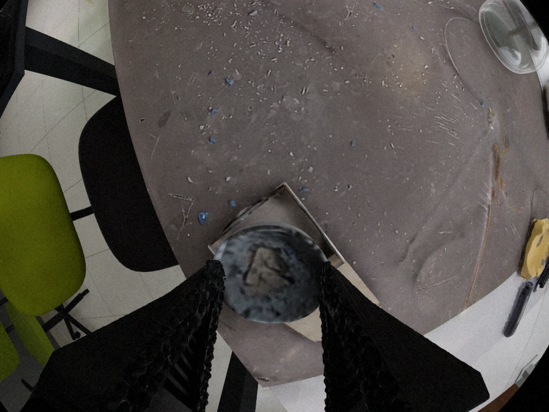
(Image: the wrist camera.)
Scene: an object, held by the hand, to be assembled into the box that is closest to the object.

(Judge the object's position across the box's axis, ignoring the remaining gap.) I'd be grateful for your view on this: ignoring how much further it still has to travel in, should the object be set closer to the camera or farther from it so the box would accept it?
closer
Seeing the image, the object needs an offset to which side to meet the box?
The right
